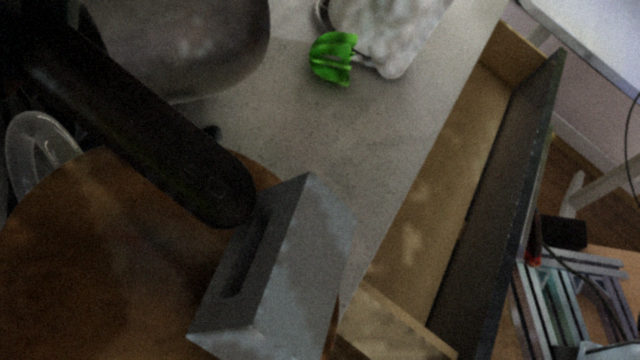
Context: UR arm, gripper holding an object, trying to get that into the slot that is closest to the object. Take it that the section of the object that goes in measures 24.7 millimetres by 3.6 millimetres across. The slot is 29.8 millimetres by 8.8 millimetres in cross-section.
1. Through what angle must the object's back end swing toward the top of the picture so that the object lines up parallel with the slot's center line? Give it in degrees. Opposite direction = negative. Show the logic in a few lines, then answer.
Leading end at x=251, y=213
50 mm back along its center line: x=112, y=101
If it were straight, that would be at x=116, y=97
The difference has a component of 5.5 px toward the bottom of the picture
At about 3.9 px/mm, that's 5.5 / 3.9 = 1.4 mm
Its back end leans asin(1.4 / 50) = 2° that way, so its leading end points toward the top of the picture
Answer: 2
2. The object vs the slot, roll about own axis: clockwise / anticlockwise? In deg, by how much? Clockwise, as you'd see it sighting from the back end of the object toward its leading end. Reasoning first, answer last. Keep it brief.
Across its leading end, its midline runs from x=243, y=229 to x=257, y=198
Matched to the slot, that would run from x=243, y=229 to x=257, y=198
So it's rolled about 0°
Answer: 0°
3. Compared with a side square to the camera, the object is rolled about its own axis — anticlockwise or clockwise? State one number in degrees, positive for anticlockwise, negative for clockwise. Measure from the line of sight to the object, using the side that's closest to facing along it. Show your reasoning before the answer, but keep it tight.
Across its leading end, its midline runs from x=243, y=229 to x=257, y=198
Square to the camera, that would run from x=238, y=229 to x=263, y=198
So it's rolled about 36° anticlockwise
Answer: 36
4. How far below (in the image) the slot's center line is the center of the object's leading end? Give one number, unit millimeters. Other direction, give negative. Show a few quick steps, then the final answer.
Leading end at x=251, y=213, slot at x=247, y=251
Gap along the axis ≈ 1.0 mm
Pushed straight in, it lands at x=253, y=215
Its miss has a component of 30.9 px toward the top of the picture
Scale that way ≈ 3.47 px/mm
Offset = 30.9 / 3.47 = 8.9 mm
Answer: -8.9
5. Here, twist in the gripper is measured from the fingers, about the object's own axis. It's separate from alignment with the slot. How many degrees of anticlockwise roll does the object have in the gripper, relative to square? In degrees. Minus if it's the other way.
-1
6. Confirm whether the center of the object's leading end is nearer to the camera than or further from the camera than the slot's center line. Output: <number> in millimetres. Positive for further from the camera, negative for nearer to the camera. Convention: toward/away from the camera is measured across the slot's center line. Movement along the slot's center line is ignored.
12.8
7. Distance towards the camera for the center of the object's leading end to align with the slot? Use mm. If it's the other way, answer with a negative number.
12.8
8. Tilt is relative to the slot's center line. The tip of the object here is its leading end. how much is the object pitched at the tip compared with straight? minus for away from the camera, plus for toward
+3°
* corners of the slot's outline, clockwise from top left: x=255, y=213, x=275, y=206, x=238, y=296, x=217, y=300
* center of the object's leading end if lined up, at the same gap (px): x=245, y=249
